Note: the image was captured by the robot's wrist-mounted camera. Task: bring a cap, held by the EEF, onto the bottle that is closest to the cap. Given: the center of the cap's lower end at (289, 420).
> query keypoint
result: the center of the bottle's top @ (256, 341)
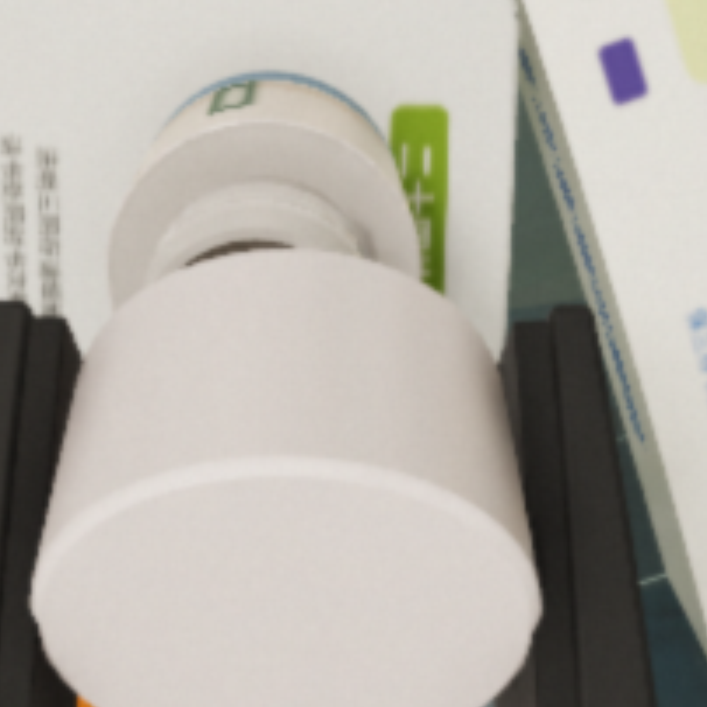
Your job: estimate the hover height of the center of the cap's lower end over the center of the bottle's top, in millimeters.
20.2
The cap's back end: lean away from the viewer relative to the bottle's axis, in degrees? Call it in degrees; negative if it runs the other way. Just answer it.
18
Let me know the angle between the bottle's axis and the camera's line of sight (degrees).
22
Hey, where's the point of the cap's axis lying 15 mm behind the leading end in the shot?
(287, 536)
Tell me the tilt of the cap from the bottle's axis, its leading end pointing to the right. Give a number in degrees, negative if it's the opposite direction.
-1
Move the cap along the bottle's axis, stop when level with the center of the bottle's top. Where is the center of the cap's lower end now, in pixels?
(291, 342)
